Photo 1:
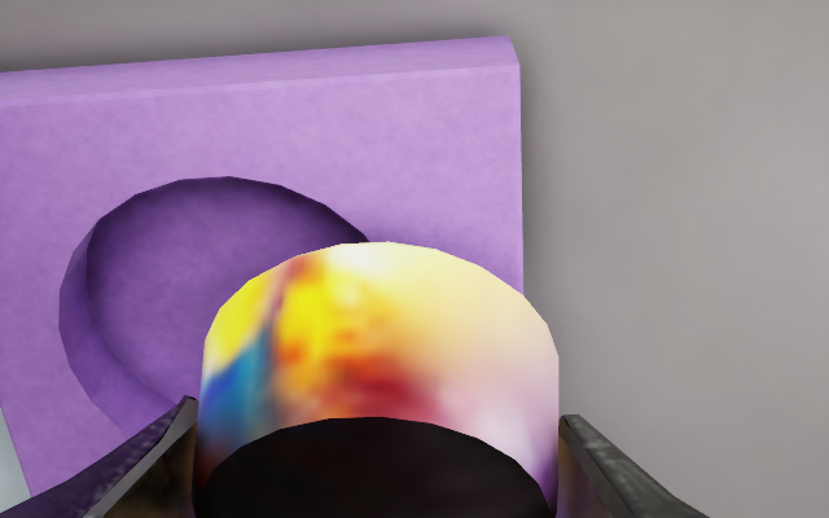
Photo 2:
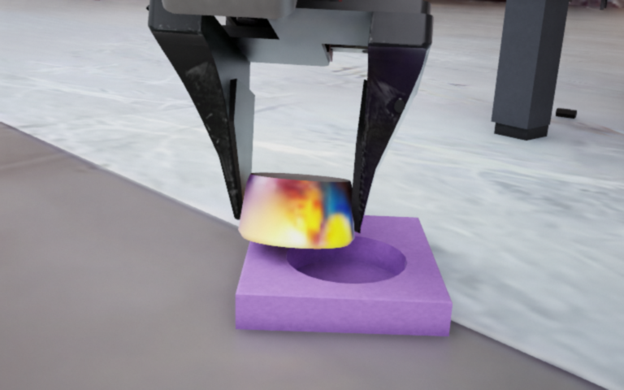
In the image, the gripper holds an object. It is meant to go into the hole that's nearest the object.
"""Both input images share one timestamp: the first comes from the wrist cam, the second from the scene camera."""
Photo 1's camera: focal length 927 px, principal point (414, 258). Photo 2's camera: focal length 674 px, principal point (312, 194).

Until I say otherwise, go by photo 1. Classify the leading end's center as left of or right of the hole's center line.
Right
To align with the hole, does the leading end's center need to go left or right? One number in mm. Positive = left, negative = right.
24.3
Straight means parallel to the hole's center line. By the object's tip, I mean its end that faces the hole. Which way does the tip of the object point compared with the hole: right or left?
Left
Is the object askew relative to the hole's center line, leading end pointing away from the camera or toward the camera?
Toward
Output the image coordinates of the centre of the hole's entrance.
(235, 337)
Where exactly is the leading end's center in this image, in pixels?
(381, 365)
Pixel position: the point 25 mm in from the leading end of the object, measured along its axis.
(375, 498)
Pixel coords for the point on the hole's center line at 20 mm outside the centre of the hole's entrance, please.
(212, 410)
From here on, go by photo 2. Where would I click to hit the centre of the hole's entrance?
(346, 257)
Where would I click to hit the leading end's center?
(296, 239)
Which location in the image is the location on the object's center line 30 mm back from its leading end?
(300, 176)
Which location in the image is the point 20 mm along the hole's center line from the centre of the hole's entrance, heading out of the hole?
(348, 218)
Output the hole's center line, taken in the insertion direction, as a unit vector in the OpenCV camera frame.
[-0.04, 0.95, 0.31]
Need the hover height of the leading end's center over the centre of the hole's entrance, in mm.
7.4 mm
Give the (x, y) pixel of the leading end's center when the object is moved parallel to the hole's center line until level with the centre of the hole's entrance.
(295, 253)
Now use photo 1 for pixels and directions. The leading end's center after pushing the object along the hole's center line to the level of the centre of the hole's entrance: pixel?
(382, 340)
